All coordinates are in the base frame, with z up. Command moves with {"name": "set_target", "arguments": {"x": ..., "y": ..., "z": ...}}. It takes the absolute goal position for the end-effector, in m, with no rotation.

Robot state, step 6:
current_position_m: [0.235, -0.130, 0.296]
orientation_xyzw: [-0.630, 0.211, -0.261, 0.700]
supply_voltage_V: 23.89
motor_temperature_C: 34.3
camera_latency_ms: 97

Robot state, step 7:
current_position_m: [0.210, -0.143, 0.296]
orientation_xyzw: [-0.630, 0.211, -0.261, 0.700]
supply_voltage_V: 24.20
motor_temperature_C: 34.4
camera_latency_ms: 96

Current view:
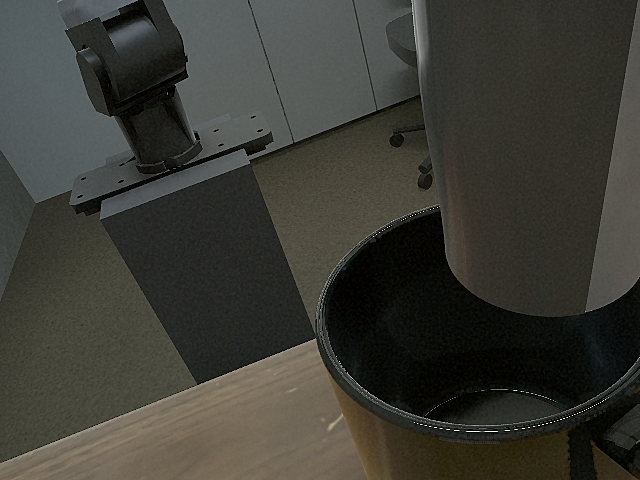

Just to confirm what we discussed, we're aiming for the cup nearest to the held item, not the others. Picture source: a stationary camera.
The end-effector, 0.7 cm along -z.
{"name": "set_target", "arguments": {"x": 0.210, "y": -0.143, "z": 0.289}}

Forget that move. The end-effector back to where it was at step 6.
{"name": "set_target", "arguments": {"x": 0.235, "y": -0.130, "z": 0.296}}

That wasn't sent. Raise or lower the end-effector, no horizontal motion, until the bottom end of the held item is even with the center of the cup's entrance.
{"name": "set_target", "arguments": {"x": 0.210, "y": -0.143, "z": 0.283}}
